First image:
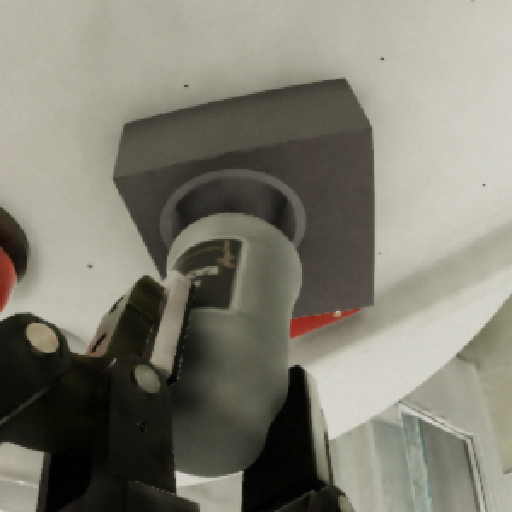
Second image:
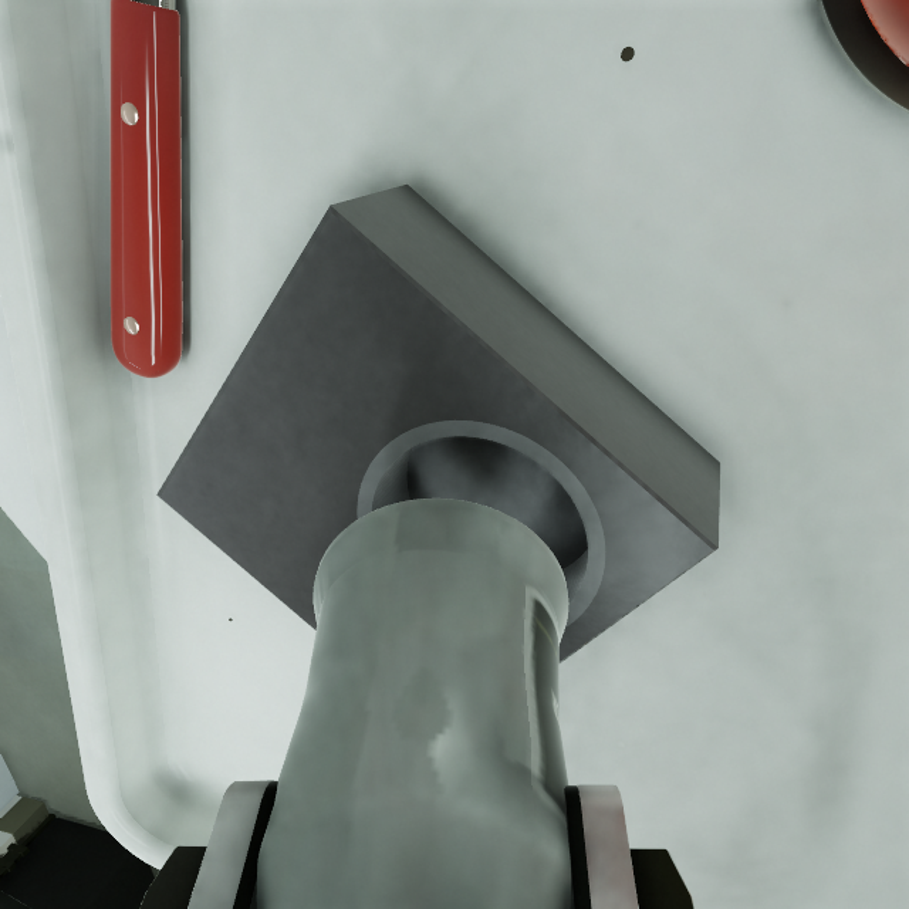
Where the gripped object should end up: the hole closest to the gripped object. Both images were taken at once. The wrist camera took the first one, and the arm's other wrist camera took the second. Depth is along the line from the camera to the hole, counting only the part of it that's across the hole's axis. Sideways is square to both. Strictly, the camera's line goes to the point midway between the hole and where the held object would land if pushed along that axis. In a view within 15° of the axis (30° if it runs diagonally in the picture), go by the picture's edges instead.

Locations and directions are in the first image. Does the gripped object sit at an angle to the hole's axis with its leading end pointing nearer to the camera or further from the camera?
Further

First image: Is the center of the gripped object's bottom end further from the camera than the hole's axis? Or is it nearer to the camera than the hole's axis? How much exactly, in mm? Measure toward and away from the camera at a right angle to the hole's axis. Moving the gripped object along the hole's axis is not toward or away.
0.4 mm further

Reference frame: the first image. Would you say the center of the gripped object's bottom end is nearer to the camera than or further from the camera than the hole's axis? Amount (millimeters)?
0.4 mm further

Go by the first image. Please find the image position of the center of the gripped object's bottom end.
[234, 272]

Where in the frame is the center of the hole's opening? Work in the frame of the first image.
[233, 228]

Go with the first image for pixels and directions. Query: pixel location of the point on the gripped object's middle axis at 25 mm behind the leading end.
[225, 319]

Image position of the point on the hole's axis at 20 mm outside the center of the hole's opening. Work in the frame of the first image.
[236, 269]

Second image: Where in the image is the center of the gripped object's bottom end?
[441, 597]

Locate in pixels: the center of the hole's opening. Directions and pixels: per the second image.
[474, 539]

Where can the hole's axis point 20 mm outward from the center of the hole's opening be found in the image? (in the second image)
[441, 598]

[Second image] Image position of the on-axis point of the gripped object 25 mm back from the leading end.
[431, 715]

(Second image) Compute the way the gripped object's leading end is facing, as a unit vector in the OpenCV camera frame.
[0.04, -0.53, 0.85]

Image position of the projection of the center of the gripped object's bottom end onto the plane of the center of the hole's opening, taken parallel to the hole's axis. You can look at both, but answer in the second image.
[475, 537]

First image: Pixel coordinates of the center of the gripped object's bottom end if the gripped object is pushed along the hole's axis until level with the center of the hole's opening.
[231, 229]
